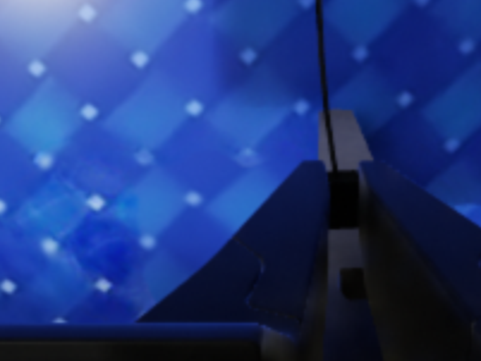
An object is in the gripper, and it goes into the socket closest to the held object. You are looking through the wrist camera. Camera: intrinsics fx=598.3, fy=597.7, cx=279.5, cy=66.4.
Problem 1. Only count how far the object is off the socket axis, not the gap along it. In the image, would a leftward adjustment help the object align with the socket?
No
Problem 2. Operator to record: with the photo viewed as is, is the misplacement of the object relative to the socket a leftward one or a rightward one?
Leftward
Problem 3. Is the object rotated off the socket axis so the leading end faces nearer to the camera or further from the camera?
Further
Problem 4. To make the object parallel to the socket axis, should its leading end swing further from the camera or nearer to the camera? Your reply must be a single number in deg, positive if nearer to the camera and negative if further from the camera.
8.1
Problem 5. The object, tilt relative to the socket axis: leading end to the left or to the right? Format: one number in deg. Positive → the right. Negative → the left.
-3.7
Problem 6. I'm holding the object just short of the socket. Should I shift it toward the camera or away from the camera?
I should shift it toward the camera.
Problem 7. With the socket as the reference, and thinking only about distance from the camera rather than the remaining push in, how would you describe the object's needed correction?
Closer to the camera
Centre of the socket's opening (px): [371, 282]
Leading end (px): [340, 224]
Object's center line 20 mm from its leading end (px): [344, 133]
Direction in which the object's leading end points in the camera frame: [0.02, 0.88, 0.48]
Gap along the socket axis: 10.8 mm
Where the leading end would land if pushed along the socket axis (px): [341, 273]
